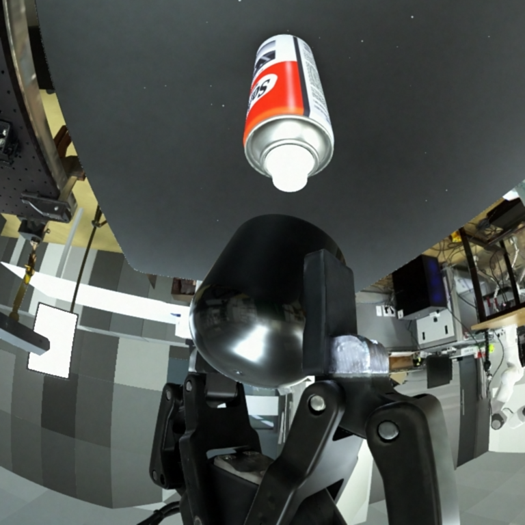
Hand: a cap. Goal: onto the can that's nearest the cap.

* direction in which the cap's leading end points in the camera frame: [0.35, -0.66, 0.66]
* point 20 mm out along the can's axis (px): (290, 213)

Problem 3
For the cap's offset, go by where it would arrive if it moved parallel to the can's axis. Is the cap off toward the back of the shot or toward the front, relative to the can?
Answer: Toward the back
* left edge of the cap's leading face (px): (232, 254)

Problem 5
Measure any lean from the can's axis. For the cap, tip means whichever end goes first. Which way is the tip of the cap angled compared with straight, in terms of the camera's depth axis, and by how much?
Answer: Away from the camera, 22°
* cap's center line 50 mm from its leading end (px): (241, 366)
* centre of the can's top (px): (289, 181)
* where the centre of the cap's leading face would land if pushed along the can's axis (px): (286, 185)
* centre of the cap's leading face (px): (286, 265)
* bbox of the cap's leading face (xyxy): [231, 213, 347, 304]

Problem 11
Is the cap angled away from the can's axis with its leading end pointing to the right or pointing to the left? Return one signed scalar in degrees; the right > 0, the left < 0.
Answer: 16

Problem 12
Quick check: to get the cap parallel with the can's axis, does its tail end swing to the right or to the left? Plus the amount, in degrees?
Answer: right, 16 degrees
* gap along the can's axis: 45 mm
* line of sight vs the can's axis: 48 degrees
